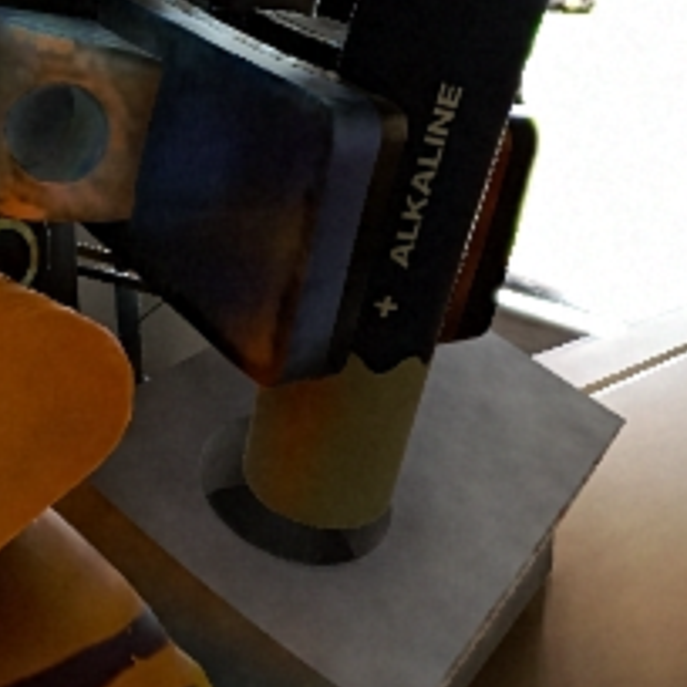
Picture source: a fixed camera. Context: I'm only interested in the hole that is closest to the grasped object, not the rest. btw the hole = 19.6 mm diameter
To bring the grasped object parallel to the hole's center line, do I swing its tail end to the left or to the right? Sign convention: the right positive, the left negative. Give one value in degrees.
8

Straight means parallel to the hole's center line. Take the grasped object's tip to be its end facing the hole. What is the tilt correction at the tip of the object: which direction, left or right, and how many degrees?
Left, 8°

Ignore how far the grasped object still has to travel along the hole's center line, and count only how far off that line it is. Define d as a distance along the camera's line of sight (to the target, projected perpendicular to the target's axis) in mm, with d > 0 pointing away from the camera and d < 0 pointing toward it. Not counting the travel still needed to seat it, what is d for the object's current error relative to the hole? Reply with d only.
-2.9

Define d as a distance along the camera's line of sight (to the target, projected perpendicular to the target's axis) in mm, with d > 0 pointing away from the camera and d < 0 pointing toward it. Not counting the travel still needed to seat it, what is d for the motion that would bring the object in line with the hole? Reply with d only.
2.9

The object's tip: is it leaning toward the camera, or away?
toward

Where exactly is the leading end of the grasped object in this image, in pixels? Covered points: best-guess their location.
x=314, y=492

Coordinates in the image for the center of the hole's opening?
x=297, y=485

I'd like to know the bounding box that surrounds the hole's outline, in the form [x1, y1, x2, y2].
[199, 413, 392, 565]

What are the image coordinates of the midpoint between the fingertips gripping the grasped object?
x=425, y=251

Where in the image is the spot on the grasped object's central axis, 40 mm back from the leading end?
x=430, y=68

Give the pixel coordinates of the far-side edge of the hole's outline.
x=322, y=426

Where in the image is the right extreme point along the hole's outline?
x=390, y=524

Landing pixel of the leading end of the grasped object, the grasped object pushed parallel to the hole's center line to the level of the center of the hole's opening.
x=306, y=511
